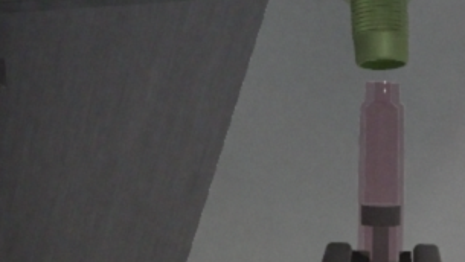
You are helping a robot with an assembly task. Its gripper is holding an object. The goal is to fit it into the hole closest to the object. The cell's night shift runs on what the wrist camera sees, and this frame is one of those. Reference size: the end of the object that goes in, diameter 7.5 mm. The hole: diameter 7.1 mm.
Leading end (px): (382, 82)
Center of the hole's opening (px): (382, 64)
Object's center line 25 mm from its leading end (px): (380, 236)
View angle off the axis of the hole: 78°
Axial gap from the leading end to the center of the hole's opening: 2.1 mm
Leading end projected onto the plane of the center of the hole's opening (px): (382, 68)
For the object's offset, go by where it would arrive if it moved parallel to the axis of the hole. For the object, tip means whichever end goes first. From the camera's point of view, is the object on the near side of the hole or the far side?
The far side.
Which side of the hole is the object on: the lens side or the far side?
the far side
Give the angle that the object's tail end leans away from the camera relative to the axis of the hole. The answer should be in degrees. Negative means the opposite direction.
8
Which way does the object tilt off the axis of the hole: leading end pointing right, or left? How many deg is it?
Right, 4°
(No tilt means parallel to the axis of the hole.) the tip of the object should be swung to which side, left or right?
left
